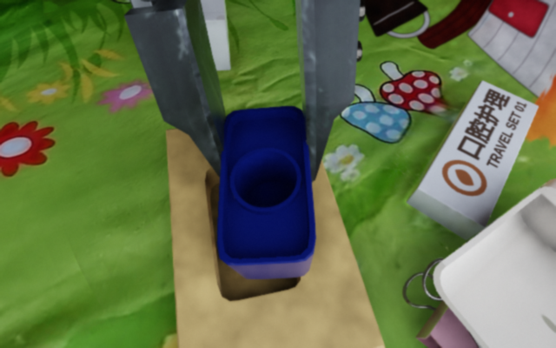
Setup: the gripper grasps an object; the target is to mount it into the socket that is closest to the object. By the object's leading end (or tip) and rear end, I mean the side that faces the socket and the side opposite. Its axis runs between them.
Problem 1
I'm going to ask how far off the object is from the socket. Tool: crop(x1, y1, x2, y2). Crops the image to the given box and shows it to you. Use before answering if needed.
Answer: crop(130, 68, 410, 348)
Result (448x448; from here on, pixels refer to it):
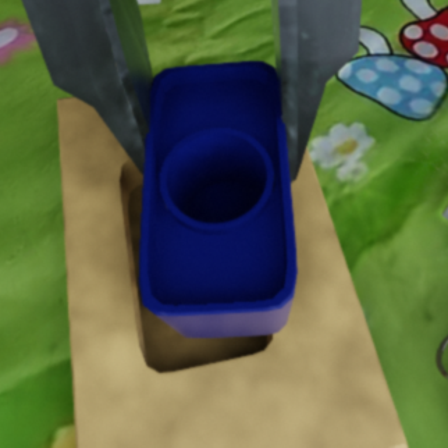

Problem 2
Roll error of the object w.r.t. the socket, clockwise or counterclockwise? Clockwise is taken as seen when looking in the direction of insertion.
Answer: clockwise

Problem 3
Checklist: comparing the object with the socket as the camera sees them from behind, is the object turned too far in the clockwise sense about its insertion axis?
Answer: Yes

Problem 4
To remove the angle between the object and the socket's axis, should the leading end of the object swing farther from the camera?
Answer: no

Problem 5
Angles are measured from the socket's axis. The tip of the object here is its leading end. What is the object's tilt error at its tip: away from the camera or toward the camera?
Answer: The tip is off by 2.9° away from the camera.

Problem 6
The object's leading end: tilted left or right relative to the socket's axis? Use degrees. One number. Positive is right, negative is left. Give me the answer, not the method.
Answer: 6.6

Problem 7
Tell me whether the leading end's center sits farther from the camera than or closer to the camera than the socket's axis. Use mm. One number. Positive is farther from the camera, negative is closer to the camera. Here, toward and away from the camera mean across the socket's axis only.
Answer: 2.5

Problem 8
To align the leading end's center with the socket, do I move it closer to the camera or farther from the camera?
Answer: closer

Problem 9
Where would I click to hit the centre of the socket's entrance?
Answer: [191, 244]

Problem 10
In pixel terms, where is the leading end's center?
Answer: [228, 226]

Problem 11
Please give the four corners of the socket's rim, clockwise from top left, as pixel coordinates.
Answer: [116, 158], [228, 140], [280, 348], [142, 378]

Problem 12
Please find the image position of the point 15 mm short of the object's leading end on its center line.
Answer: [221, 196]

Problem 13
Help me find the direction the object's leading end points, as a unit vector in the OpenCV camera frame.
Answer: [0.08, 0.47, 0.88]

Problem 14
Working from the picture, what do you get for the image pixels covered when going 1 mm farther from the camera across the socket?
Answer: 4.3

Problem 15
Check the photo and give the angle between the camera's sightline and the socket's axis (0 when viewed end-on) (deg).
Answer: 23.5

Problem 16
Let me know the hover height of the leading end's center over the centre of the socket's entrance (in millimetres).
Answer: 3.4

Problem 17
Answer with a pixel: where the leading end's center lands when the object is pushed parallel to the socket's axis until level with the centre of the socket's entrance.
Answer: [228, 233]

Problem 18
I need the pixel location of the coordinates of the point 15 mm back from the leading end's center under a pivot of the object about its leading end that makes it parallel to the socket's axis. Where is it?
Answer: [230, 192]
